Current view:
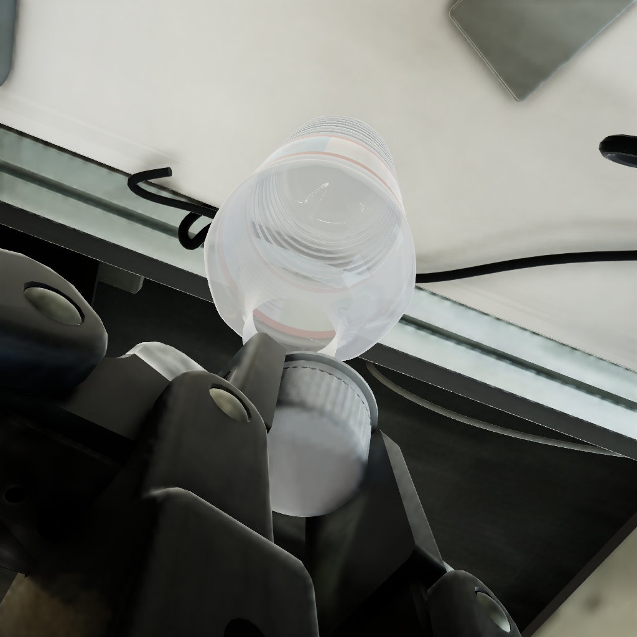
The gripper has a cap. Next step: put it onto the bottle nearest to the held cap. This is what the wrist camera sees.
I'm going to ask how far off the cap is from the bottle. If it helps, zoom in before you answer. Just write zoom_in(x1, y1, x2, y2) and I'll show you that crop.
zoom_in(160, 180, 460, 480)
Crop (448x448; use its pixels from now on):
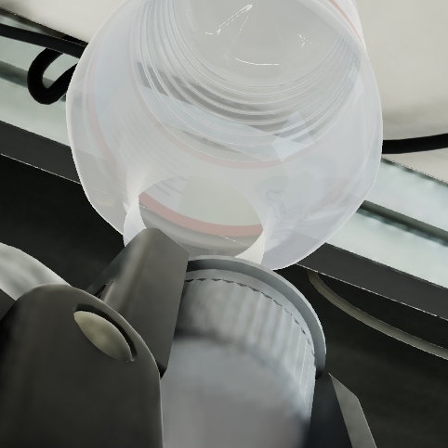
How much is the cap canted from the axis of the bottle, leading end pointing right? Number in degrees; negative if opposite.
5
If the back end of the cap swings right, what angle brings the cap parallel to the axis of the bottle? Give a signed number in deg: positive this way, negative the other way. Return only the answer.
5
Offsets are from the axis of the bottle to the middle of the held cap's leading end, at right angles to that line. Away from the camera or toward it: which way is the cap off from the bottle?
away
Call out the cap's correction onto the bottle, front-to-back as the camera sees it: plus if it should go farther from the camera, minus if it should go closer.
-2.8 mm
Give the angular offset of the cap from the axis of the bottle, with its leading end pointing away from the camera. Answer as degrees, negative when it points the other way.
1
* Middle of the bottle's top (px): (203, 205)
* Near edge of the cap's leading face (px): (244, 257)
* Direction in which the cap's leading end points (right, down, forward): [0.17, -0.42, 0.89]
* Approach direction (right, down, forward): [0.09, -0.45, 0.89]
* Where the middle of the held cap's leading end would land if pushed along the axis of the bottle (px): (242, 229)
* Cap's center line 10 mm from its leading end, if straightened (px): (215, 392)
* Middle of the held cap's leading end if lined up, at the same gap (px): (173, 314)
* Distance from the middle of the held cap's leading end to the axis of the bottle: 8.0 mm
